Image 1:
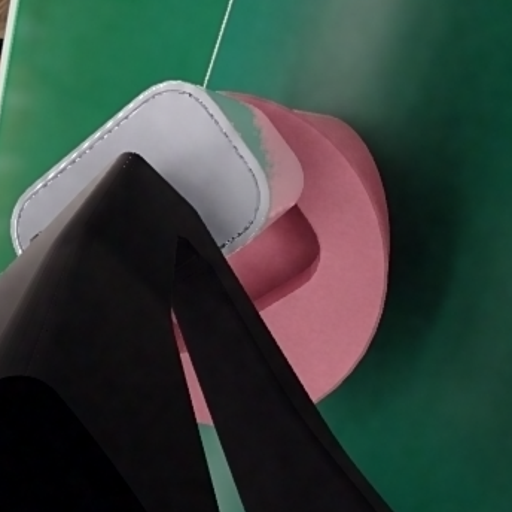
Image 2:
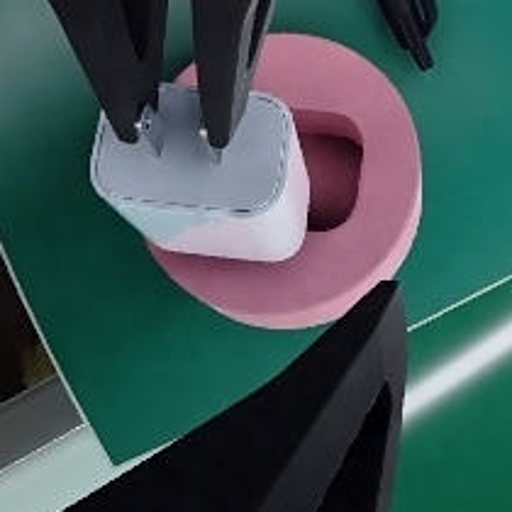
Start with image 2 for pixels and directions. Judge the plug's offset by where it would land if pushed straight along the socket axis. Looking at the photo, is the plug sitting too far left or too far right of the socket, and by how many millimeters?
Too far left, 9 mm

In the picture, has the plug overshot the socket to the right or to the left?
It has overshot to the left.

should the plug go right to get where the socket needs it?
yes

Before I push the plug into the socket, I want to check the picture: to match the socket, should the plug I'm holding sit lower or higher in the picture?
higher

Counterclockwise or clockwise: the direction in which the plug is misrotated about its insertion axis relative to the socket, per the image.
counterclockwise

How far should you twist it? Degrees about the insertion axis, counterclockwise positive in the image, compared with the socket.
-2

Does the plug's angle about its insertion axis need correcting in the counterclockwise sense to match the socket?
No.

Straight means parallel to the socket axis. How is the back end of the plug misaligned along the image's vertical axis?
Tilted down

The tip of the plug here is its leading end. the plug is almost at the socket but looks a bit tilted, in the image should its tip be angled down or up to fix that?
its tip should be angled down.

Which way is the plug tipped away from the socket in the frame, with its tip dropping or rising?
rising

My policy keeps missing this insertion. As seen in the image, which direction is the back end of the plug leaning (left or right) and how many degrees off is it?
Right, 4 degrees

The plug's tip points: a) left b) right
a

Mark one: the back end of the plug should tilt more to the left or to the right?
left

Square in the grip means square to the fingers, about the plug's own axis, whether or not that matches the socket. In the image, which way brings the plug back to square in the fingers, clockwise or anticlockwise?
clockwise
